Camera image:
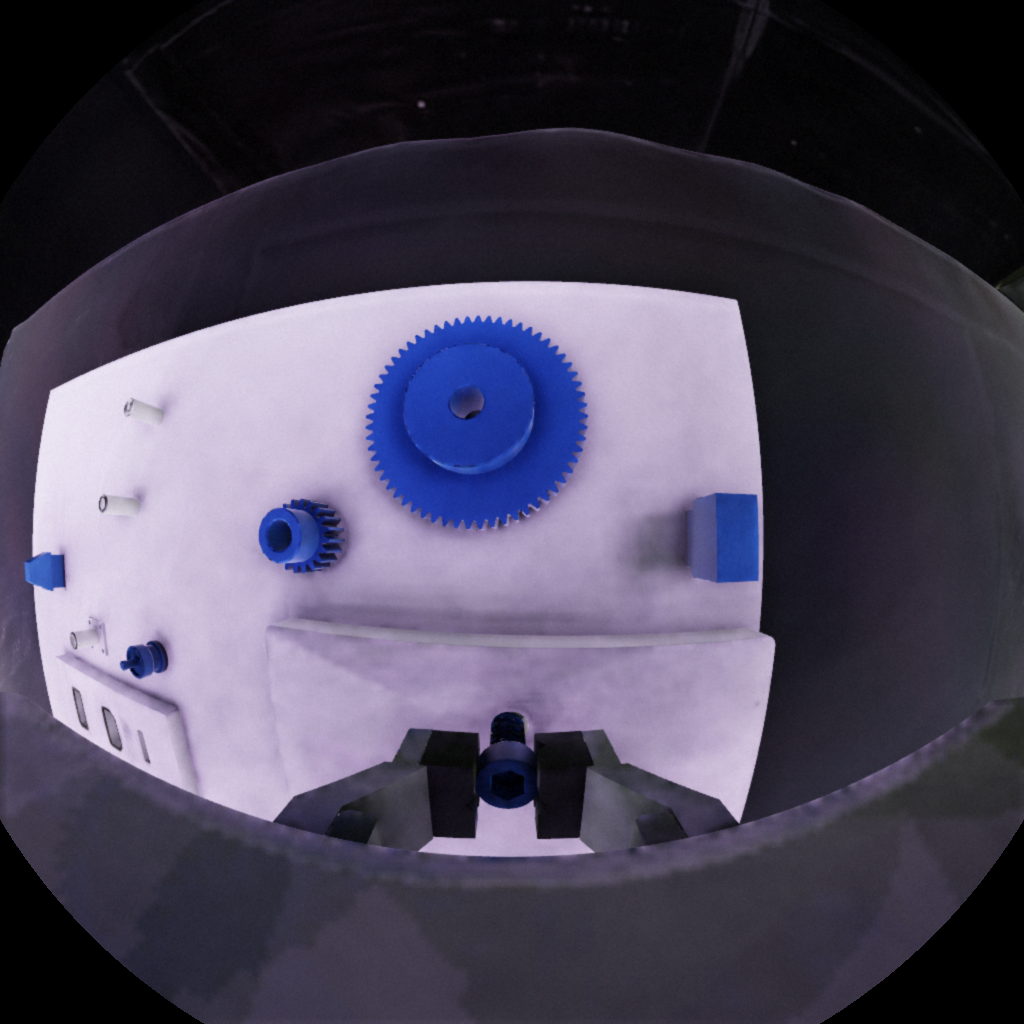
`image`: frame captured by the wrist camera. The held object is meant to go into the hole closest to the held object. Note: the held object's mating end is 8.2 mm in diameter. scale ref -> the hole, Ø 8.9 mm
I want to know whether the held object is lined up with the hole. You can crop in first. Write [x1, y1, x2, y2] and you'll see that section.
[440, 660, 570, 790]
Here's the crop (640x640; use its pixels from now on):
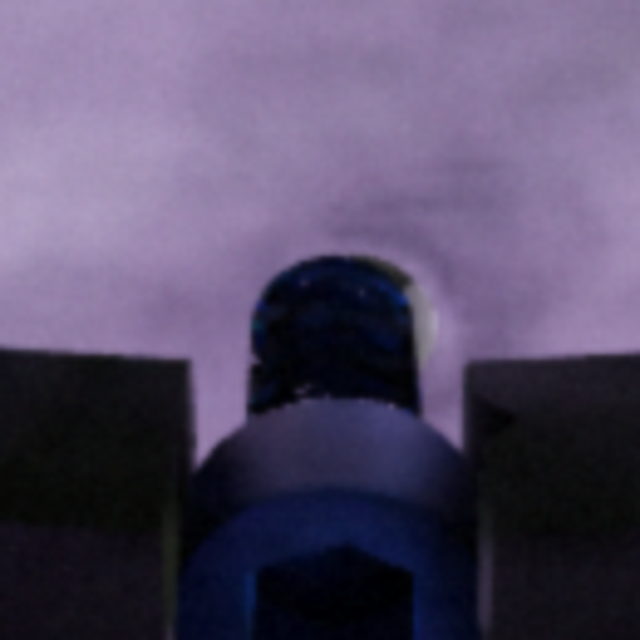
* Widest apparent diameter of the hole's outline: 166 px
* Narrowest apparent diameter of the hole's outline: 140 px
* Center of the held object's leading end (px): x=332, y=320
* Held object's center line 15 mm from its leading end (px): x=330, y=466
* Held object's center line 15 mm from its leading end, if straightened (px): x=312, y=460
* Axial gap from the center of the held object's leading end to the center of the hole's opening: 6.1 mm
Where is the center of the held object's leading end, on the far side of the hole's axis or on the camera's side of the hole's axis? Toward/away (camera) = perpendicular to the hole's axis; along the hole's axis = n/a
Camera's side
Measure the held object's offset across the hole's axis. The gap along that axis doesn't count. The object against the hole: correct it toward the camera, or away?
away
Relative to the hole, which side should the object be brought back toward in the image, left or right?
Right
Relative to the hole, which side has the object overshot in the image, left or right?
Left
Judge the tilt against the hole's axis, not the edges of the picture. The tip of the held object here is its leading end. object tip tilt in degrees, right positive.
-3
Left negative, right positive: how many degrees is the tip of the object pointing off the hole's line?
-3°
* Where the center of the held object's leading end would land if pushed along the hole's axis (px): x=339, y=272
